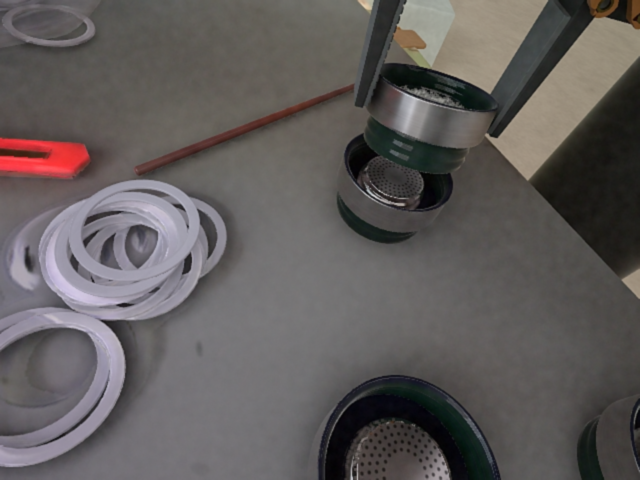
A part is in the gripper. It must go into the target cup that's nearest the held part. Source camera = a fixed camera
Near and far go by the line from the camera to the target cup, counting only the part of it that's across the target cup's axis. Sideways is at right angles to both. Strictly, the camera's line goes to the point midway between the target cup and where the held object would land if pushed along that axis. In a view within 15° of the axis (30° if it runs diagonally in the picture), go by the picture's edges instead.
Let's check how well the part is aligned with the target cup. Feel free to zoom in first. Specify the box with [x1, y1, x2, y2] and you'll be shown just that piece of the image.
[280, 70, 510, 300]
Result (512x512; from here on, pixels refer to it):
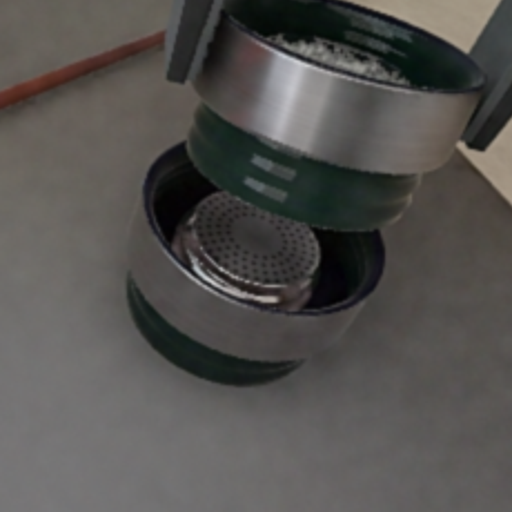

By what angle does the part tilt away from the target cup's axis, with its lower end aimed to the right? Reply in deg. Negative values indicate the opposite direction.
6

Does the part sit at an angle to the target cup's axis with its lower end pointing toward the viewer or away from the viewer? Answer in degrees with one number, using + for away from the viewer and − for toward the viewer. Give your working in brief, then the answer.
If it were straight, the part would be seen about 55° from end-on
It's seen about 69° from end-on
Its back end leans 69 - 55 = 14° away from the viewer, so its lower end points toward the viewer
=> -14

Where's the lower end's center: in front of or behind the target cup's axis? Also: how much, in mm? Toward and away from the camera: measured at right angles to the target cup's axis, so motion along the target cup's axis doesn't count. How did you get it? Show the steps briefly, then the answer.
Lower end at (293, 173), target cup at (266, 217)
Gap along the axis ≈ 9.5 mm
Pushed straight in, it lands at (280, 200)
Its miss has a component of 21.7 px away from the viewer
Scale that way ≈ 2.3 px/mm
Offset = 21.7 / 2.3 = 9.4 mm
=> Behind, 9.4 mm

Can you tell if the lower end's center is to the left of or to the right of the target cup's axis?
Right
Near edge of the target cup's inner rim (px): (227, 292)
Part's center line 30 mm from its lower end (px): (337, 61)
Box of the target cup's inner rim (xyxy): [150, 138, 378, 309]
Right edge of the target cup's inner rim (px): (377, 271)
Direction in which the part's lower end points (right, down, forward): [-0.21, 0.77, 0.61]
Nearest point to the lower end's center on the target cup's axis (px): (279, 190)
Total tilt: 15°
